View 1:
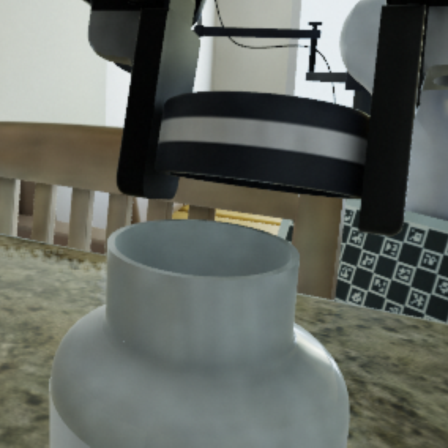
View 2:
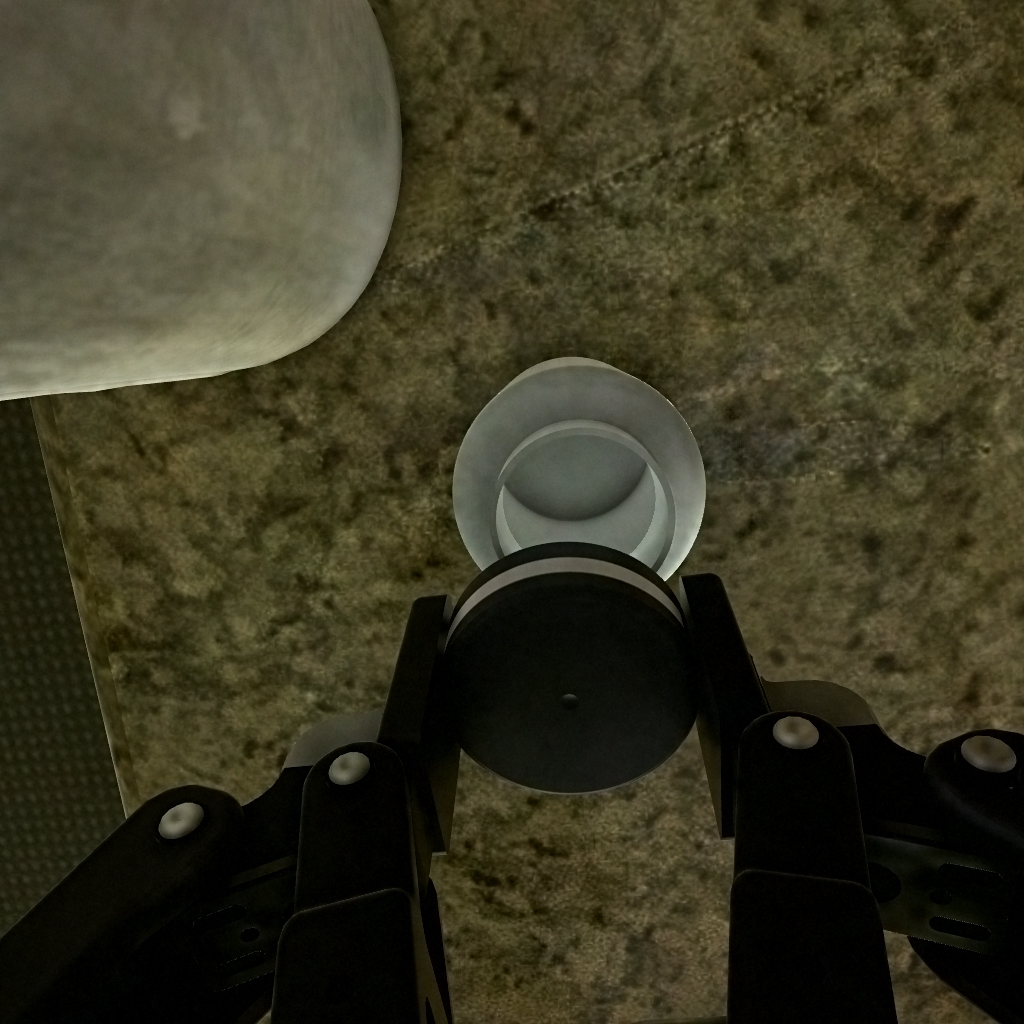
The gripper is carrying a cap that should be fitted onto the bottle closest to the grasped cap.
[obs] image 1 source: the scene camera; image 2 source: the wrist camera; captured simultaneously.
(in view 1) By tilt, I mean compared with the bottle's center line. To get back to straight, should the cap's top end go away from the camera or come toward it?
Toward
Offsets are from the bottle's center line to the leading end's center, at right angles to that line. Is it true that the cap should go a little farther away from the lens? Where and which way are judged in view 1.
No
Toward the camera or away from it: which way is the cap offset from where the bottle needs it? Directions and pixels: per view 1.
Away
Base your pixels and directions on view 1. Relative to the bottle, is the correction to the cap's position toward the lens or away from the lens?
Toward the lens
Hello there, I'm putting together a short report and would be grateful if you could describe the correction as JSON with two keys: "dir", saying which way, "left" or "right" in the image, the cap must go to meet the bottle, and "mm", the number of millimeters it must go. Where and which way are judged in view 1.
{"dir": "left", "mm": 9.0}
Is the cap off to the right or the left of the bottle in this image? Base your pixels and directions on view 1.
The right
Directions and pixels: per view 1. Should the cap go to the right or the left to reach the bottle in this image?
The left
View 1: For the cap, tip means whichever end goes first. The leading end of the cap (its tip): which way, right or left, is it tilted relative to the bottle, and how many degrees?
Left, 4°
